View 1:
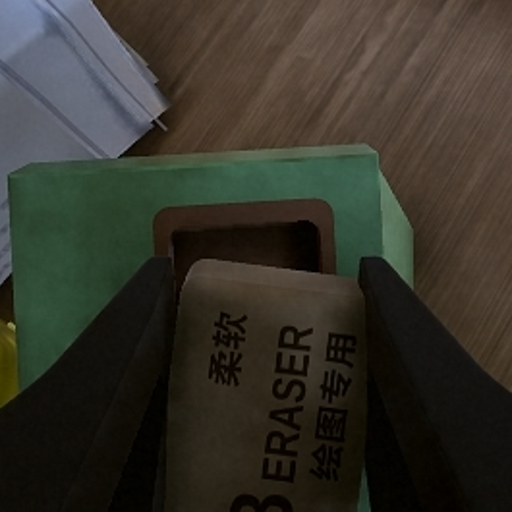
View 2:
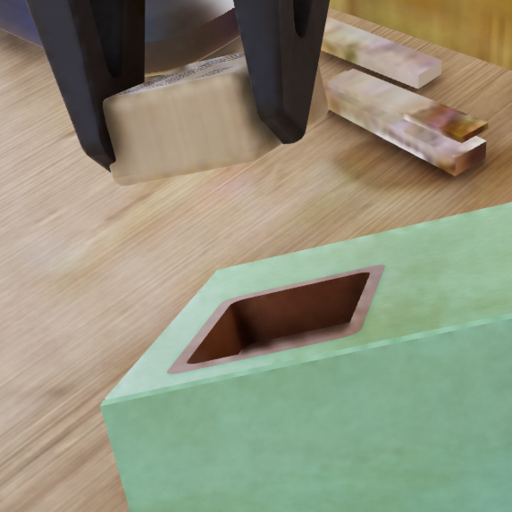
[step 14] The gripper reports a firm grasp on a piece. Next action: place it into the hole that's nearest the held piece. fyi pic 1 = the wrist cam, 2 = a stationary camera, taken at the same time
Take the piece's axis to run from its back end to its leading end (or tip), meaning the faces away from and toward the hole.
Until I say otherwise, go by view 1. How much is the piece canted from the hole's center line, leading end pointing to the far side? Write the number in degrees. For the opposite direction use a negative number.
2

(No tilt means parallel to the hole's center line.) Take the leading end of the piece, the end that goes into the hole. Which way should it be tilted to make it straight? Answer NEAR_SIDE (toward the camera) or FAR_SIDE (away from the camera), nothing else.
NEAR_SIDE
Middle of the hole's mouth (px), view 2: (284, 314)
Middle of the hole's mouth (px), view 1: (250, 342)

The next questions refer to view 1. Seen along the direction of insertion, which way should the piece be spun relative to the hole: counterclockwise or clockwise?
It should be spun counterclockwise.
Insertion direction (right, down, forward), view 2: [0.26, 0.96, 0.11]
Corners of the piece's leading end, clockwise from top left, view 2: (110, 191), (204, 139), (334, 113), (258, 163)
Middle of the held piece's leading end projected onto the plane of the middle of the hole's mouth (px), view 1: (259, 339)
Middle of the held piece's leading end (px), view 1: (263, 408)
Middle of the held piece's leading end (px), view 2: (228, 150)
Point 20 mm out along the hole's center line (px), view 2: (252, 198)

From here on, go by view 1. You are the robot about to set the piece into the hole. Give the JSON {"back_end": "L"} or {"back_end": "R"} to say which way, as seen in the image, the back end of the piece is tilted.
{"back_end": "L"}

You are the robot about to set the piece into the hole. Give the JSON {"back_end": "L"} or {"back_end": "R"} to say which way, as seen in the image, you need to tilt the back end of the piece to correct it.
{"back_end": "R"}
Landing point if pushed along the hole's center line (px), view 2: (273, 317)
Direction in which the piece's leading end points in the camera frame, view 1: [0.01, 0.04, 1.00]
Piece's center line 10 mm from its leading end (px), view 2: (213, 90)
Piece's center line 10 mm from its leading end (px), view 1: (263, 438)
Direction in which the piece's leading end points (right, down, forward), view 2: [0.24, 0.96, 0.15]

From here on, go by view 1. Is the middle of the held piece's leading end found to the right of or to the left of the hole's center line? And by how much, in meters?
0.0017 m right

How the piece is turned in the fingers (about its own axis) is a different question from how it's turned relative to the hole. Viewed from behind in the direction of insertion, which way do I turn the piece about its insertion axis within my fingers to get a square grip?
Anticlockwise
